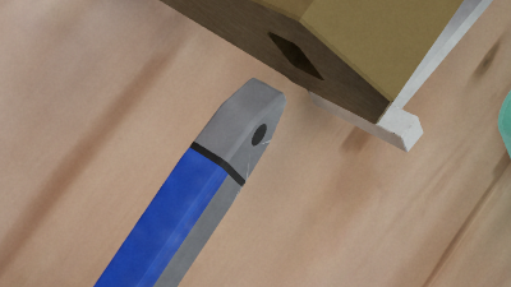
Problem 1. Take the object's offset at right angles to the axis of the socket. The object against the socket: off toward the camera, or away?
toward the camera
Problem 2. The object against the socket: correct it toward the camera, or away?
away
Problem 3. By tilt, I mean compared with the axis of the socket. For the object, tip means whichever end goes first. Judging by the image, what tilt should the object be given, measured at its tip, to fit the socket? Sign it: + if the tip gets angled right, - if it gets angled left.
1.8°
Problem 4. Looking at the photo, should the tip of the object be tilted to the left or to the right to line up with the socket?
To the right.
